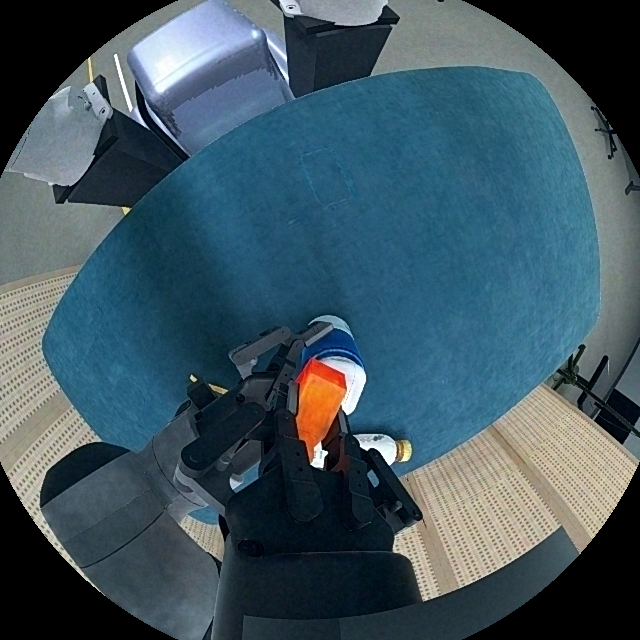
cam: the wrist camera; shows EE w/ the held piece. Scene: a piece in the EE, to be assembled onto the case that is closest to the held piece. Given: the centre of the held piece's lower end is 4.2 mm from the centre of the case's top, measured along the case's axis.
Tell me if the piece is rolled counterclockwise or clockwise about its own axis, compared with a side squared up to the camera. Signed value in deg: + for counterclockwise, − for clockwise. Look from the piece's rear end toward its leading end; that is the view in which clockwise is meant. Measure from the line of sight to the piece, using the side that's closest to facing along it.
-28

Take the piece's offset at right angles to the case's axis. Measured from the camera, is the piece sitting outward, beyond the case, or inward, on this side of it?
Inward

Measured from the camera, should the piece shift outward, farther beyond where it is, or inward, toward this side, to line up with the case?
Outward

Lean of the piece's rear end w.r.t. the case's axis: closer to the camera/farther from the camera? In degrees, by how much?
Farther, 5°

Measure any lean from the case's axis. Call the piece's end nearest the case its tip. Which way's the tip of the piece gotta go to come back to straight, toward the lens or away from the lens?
Away

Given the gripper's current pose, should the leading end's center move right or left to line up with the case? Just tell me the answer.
Right

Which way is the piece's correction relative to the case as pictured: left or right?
Right

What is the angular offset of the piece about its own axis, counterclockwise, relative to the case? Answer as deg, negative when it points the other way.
-17

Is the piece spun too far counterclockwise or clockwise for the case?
Clockwise

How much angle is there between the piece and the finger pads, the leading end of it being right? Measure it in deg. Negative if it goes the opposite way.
0
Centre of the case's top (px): (337, 396)
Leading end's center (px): (308, 392)
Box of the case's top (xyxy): [312, 372, 363, 416]
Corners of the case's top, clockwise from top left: (324, 372), (363, 379), (349, 416), (312, 411)
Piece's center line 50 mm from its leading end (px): (306, 440)
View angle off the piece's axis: 40°
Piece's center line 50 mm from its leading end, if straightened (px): (310, 436)
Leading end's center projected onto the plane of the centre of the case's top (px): (308, 389)
